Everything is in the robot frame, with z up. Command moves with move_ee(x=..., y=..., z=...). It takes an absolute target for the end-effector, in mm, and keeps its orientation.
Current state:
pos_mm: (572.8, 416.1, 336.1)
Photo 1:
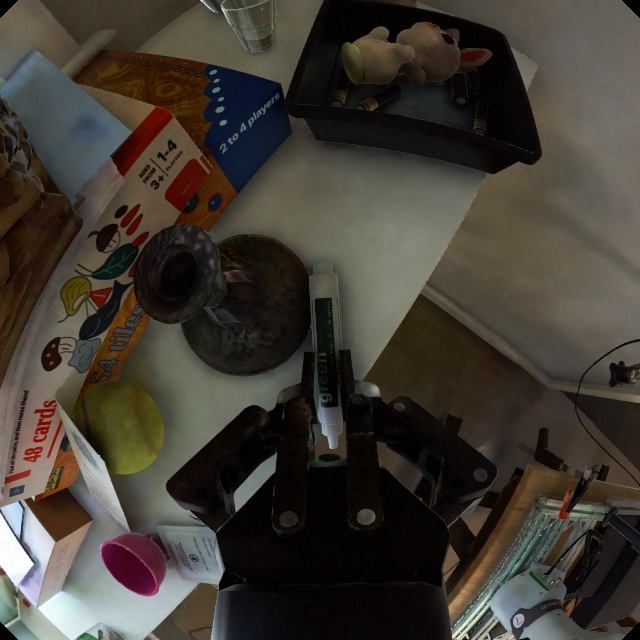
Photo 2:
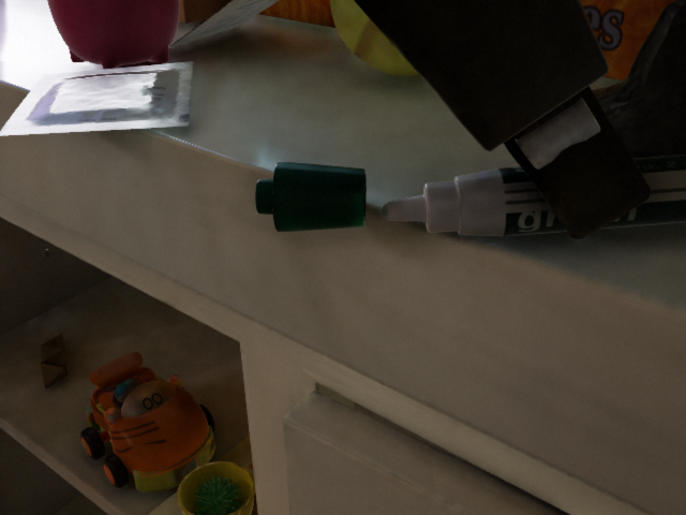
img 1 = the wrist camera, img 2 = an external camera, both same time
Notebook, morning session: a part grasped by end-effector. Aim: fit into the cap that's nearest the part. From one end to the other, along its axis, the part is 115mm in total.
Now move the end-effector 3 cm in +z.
move_ee(x=572.8, y=416.1, z=366.1)
